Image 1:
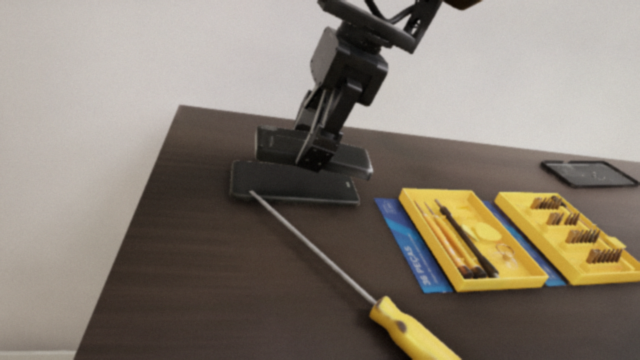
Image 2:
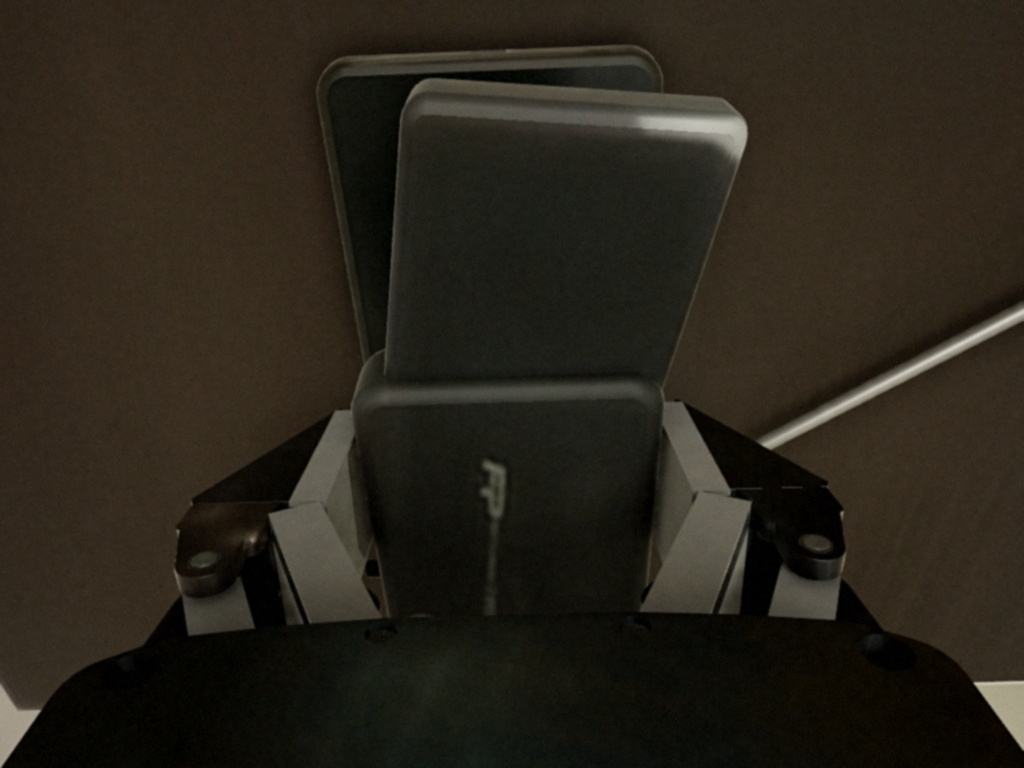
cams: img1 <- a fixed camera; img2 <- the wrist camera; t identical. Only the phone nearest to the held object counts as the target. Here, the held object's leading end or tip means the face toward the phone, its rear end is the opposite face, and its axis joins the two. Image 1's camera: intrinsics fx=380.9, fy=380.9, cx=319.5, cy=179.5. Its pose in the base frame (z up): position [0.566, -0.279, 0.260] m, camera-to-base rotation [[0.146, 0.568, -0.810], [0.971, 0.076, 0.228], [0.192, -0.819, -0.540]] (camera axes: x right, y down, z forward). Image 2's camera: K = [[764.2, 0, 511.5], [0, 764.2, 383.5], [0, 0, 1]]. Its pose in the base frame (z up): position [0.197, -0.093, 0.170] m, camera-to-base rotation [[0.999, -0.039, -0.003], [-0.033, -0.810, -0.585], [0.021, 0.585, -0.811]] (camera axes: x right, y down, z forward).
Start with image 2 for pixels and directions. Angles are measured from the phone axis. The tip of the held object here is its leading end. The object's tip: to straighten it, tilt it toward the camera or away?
Toward, by 3°.

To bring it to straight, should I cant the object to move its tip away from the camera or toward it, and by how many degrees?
Tip toward the camera, 3°

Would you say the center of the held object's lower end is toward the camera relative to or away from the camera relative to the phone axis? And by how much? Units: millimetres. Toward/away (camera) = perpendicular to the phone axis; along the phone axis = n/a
13 mm toward

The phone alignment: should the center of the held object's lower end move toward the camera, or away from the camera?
away
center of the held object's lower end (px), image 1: [311, 157]
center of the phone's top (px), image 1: [295, 180]
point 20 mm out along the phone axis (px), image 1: [298, 166]
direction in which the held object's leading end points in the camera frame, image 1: [-0.24, 0.82, 0.52]
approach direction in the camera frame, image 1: [-0.19, 0.82, 0.54]
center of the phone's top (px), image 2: [503, 366]
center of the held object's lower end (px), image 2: [518, 413]
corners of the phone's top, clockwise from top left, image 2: [309, 65], [667, 51], [626, 557], [398, 566]
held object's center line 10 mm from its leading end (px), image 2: [519, 442]
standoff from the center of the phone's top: 36 mm
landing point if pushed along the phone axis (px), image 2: [514, 323]
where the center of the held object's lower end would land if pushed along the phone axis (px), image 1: [306, 182]

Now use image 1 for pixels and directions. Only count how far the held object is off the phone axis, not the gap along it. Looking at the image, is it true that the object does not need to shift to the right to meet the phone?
Yes

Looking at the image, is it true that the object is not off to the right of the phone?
No

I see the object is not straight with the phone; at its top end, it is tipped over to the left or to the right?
It is tipped to the right.

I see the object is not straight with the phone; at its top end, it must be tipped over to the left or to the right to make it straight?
It must be tipped to the left.
